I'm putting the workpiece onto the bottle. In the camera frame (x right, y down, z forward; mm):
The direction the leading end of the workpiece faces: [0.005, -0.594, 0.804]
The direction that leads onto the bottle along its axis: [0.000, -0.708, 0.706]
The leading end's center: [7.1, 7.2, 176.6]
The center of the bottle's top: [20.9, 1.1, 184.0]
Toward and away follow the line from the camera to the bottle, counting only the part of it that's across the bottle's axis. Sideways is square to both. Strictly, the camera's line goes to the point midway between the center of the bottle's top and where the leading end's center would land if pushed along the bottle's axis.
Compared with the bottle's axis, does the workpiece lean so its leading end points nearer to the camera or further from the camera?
Further

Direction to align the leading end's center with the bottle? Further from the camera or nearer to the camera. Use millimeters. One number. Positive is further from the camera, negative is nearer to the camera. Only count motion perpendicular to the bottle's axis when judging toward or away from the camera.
2.4

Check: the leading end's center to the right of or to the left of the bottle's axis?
Left

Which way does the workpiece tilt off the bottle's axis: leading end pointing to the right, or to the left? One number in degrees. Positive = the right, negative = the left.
-1
